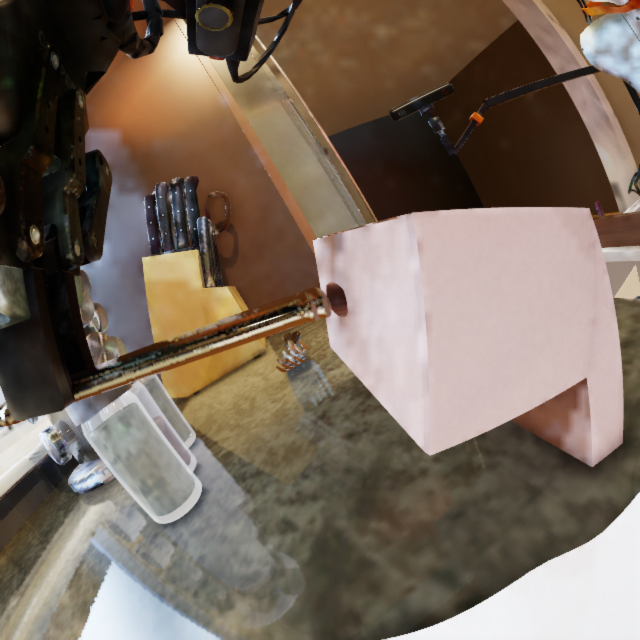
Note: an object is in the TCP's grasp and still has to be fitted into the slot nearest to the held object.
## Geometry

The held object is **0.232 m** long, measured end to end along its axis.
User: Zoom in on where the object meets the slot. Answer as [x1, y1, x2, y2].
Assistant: [100, 140, 400, 440]
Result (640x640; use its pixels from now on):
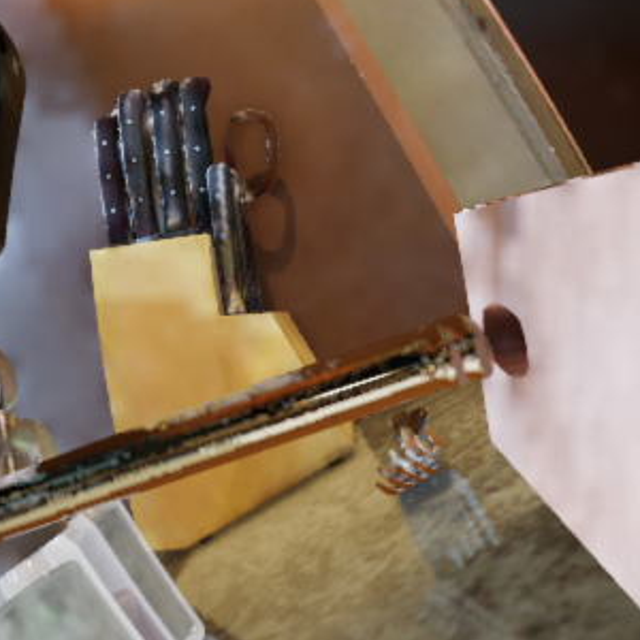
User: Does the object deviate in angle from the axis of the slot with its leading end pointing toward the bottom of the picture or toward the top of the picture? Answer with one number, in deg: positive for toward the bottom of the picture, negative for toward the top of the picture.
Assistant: -7.1
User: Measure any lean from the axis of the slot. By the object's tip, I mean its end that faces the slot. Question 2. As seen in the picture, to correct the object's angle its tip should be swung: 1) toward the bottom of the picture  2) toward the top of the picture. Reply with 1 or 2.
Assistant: 1
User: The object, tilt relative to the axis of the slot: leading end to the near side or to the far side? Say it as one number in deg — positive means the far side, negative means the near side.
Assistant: 5.1
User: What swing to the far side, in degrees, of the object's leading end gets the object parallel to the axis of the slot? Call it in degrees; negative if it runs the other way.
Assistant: -5.1
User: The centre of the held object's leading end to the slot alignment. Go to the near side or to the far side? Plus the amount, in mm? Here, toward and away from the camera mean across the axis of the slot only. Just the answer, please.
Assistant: 0.2 mm to the near side
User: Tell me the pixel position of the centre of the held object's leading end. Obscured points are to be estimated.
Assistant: (477, 341)
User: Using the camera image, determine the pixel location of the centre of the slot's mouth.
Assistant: (503, 339)
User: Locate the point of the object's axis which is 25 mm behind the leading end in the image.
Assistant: (296, 403)
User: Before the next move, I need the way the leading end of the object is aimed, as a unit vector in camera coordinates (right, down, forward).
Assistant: [0.91, -0.32, 0.25]
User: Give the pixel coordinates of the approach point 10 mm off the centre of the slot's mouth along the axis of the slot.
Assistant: (429, 354)
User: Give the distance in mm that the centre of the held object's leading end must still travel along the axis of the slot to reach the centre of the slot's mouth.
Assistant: 3.4 mm
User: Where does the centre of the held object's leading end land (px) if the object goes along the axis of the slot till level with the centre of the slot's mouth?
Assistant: (502, 336)
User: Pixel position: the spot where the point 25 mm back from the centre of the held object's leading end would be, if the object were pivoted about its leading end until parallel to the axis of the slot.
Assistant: (290, 379)
